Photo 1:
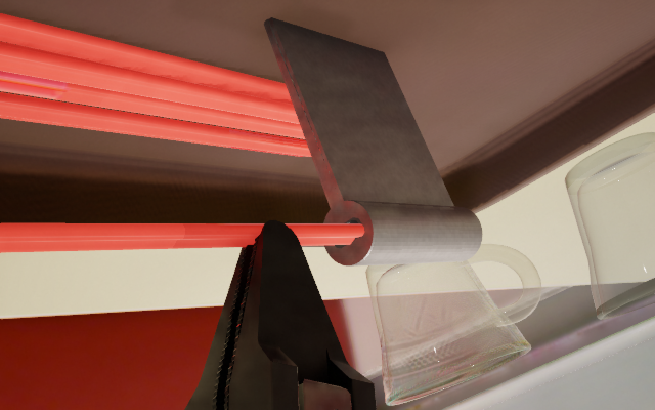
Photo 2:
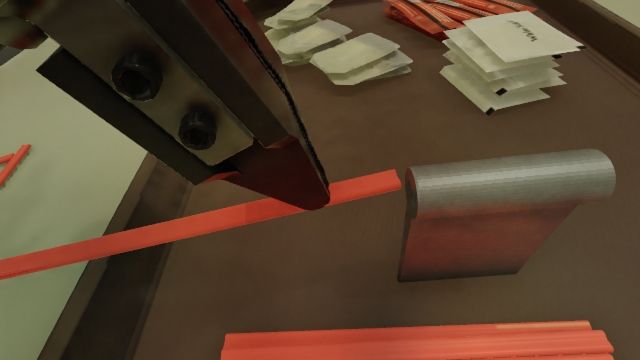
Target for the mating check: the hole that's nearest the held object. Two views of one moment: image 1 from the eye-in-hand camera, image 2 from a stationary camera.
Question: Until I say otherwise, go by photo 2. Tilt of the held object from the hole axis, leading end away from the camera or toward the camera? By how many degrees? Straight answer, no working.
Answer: away, 2°

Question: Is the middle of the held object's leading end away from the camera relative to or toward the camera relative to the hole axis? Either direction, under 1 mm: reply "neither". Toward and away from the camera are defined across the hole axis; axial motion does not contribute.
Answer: neither

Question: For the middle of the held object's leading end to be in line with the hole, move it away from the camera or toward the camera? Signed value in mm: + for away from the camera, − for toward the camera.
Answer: -0.7
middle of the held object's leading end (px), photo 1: (354, 234)
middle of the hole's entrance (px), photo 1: (347, 233)
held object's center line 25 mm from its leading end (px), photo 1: (258, 235)
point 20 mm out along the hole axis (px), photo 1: (283, 232)
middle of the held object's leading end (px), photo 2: (397, 178)
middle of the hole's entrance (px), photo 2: (410, 193)
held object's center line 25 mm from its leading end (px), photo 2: (309, 199)
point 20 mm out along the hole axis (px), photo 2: (337, 200)
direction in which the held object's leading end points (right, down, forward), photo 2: [0.97, -0.22, -0.02]
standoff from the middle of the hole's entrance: 3.0 mm
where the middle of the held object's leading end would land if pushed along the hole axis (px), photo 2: (408, 177)
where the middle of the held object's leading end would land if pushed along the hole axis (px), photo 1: (362, 234)
